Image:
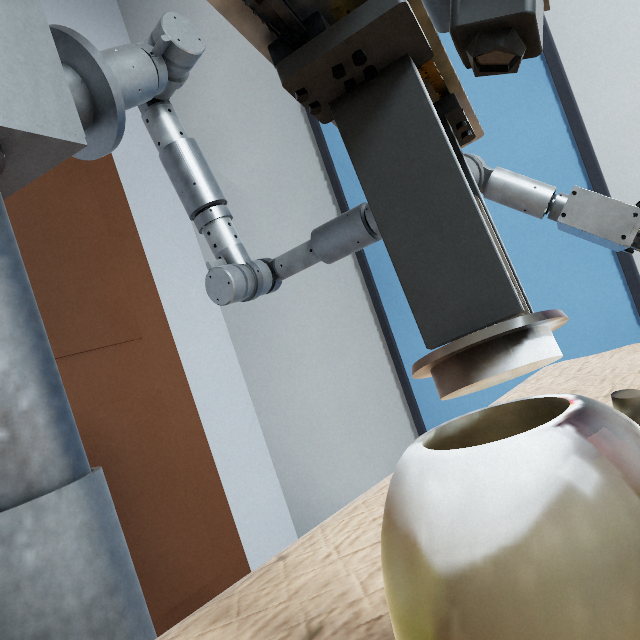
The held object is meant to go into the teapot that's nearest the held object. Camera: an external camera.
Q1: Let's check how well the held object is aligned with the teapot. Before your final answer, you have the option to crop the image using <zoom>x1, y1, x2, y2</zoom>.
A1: <zoom>300, 210, 620, 530</zoom>
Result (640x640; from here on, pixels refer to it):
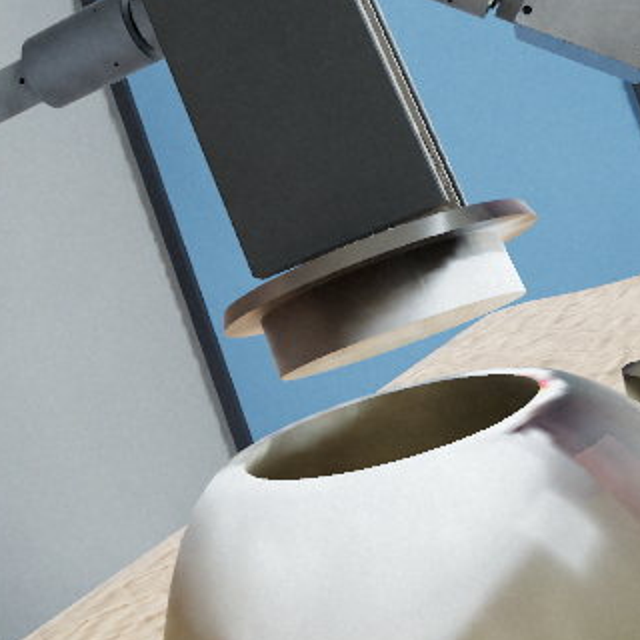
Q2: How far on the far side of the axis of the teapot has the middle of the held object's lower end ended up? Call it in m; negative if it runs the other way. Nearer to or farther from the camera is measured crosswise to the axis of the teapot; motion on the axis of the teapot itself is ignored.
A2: +0.0091
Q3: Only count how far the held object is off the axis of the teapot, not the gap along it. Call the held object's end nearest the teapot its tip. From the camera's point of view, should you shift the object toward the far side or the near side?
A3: The near side
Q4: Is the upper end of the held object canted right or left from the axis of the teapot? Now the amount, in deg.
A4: 3.0° left
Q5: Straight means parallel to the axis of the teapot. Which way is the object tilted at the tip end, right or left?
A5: Right
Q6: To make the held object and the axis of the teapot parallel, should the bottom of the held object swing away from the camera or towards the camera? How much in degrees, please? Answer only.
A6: 13.3° away
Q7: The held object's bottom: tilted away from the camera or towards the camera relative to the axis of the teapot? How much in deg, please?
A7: 13.3° towards
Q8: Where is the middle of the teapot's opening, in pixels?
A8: (386, 424)
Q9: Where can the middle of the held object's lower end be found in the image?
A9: (400, 337)
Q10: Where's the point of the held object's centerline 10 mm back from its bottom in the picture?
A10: (372, 271)
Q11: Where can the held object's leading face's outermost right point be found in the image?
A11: (525, 292)
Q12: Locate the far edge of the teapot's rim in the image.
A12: (378, 395)
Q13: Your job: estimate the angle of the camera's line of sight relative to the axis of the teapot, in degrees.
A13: 77.3
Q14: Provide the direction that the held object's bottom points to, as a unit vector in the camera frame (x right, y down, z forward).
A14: [0.31, 0.91, -0.27]
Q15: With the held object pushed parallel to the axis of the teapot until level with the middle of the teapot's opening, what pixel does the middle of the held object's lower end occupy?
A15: (422, 398)
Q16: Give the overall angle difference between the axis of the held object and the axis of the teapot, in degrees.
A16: 13.6
